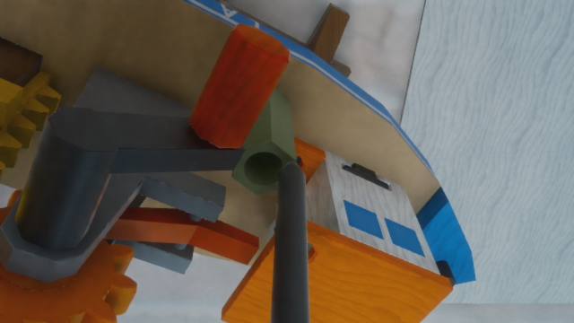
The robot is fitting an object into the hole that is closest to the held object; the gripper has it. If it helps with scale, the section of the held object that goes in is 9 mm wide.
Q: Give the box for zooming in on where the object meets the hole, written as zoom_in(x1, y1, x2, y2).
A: zoom_in(210, 100, 390, 280)
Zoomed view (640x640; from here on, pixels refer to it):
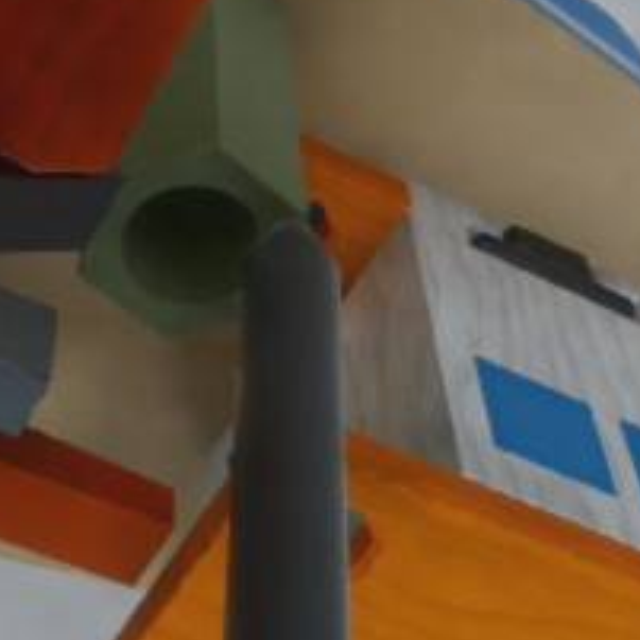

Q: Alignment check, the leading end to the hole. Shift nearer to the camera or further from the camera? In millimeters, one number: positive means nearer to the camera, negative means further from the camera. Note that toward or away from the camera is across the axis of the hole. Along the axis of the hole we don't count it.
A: -1.6

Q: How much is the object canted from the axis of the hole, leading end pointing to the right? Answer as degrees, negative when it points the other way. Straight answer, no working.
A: +3

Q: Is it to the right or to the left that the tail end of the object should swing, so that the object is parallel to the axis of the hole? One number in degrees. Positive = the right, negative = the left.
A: +3

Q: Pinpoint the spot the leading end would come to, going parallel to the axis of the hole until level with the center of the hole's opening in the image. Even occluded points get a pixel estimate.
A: [290, 227]

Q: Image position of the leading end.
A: [291, 236]

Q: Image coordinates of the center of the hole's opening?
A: [191, 246]

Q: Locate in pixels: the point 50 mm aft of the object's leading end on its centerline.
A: [286, 612]

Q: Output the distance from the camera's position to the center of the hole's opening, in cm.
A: 17.0 cm

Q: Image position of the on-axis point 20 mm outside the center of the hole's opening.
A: [193, 372]
